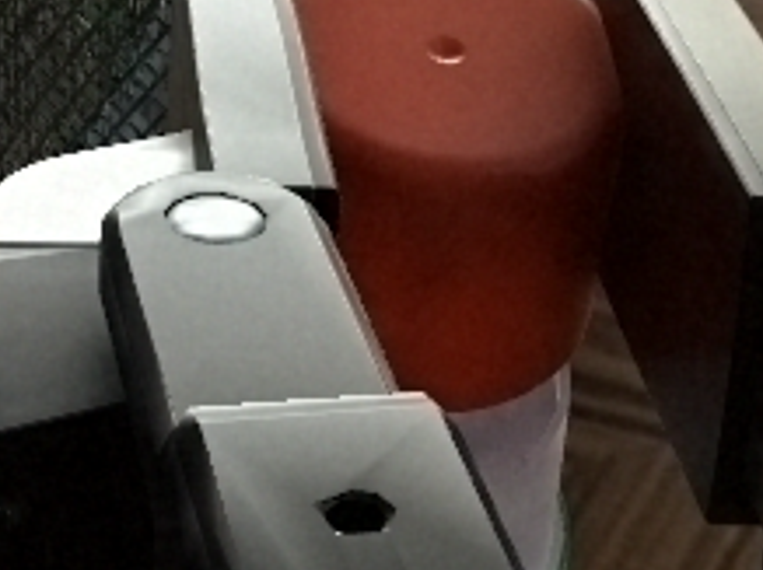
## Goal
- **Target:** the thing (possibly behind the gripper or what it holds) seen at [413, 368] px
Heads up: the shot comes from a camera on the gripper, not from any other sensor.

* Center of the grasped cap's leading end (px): (407, 274)
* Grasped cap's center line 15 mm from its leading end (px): (434, 121)
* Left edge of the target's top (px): (256, 355)
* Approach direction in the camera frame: [0.03, 0.76, 0.64]
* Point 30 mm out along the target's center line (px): (432, 86)
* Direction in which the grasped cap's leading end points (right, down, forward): [-0.05, 0.80, 0.60]
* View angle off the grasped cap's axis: 44°
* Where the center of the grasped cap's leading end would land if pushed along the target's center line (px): (402, 368)

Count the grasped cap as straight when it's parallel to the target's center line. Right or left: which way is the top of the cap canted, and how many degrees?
Right, 4 degrees

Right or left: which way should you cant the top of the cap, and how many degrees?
Left, 4 degrees

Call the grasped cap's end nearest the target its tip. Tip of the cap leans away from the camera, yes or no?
No

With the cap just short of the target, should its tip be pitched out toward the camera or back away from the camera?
Back away from the camera
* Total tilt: 6°
